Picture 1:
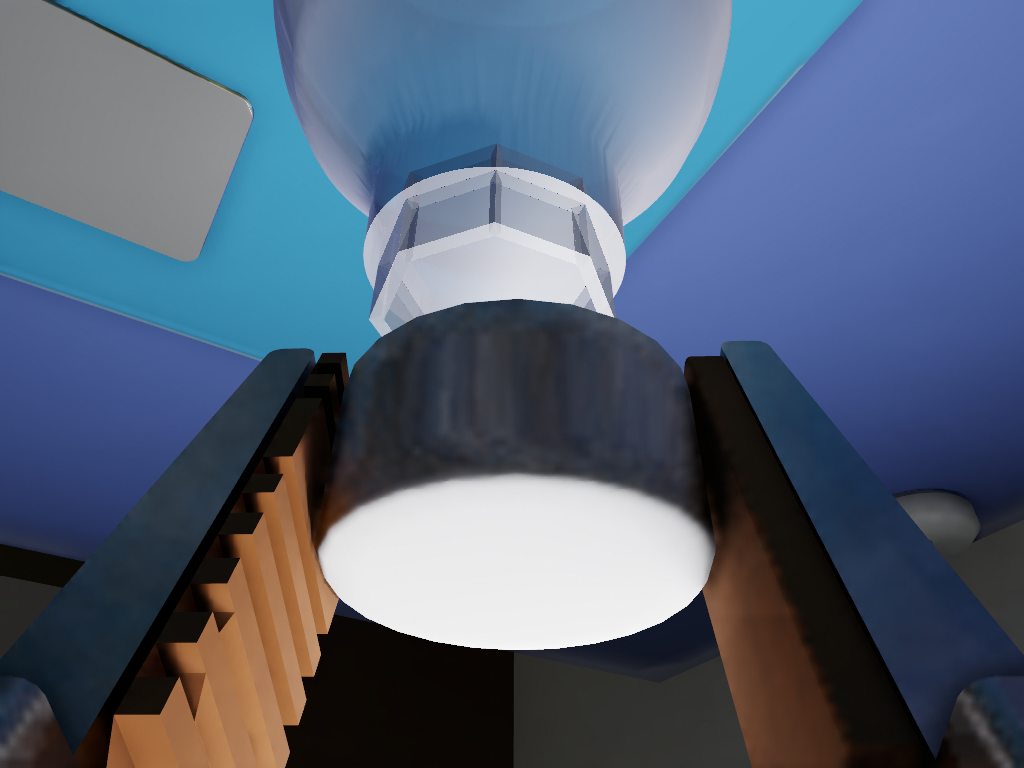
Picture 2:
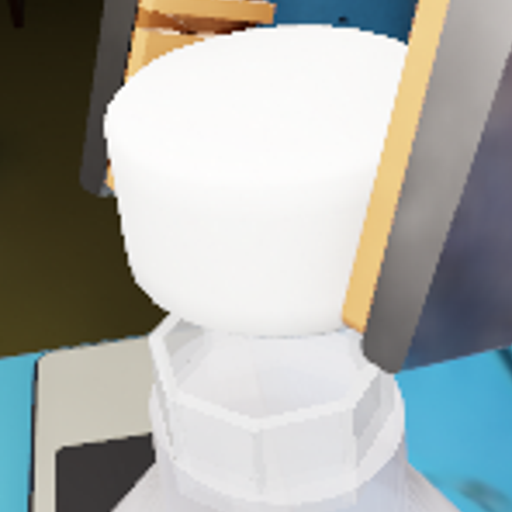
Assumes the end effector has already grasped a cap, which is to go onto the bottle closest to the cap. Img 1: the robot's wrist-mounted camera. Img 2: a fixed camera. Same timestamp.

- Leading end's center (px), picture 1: [516, 412]
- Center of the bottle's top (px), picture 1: [493, 322]
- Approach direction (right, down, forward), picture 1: [0.00, -0.77, 0.63]
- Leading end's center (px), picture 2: [287, 241]
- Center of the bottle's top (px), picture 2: [268, 341]
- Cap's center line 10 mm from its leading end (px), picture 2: [279, 149]
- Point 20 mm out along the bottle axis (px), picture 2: [252, 170]
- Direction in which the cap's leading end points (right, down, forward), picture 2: [0.13, 0.88, 0.46]
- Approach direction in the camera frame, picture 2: [0.12, 0.88, 0.46]
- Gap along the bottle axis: 12.4 mm
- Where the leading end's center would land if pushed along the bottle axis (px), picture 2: [295, 344]
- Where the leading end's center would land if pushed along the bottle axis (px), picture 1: [516, 311]
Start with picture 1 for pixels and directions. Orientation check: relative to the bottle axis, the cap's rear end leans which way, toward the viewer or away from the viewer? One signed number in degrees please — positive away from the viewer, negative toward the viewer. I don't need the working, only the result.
1
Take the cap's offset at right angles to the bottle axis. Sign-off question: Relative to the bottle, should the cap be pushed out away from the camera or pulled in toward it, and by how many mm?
Out away from the camera, 1.6 mm
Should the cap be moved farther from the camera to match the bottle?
Yes
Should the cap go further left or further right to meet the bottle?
left
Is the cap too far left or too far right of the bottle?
right
